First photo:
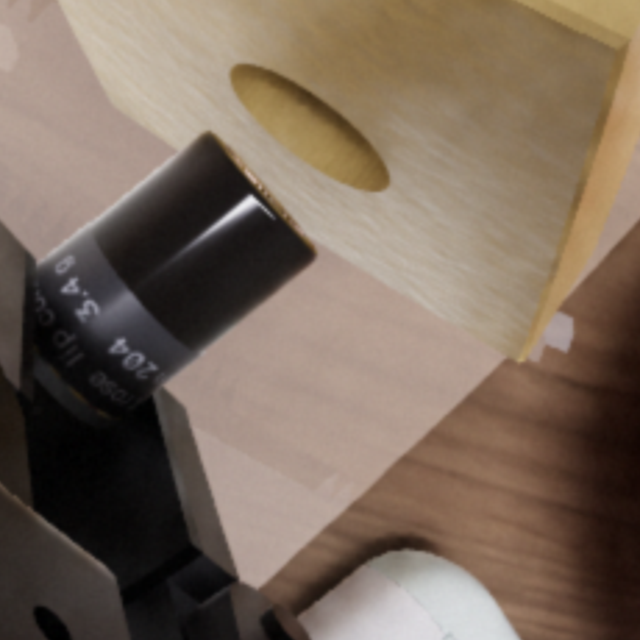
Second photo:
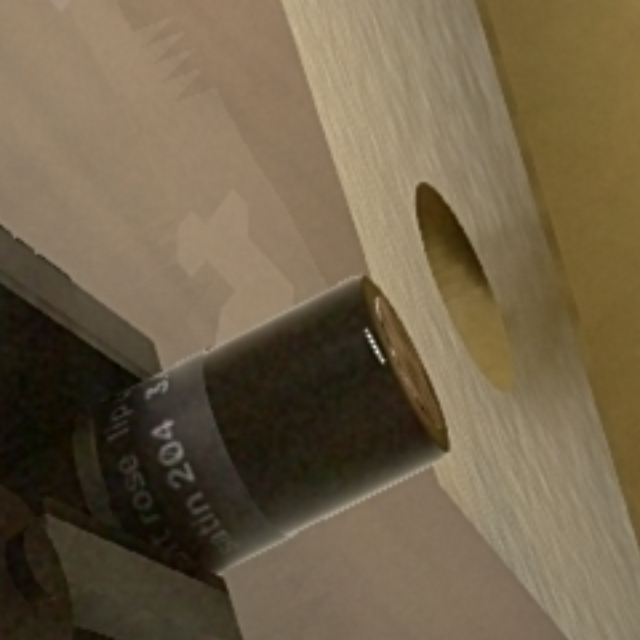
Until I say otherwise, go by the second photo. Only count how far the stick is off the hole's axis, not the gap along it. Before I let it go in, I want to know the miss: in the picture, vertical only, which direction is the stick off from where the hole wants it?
Down
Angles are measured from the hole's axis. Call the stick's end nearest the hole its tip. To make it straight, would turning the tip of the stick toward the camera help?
No
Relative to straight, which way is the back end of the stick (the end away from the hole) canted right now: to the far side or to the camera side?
Far side
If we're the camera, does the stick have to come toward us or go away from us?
toward us
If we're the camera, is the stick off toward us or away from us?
away from us
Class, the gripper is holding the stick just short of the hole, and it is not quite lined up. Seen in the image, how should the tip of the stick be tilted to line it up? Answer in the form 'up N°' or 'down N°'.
down 4°
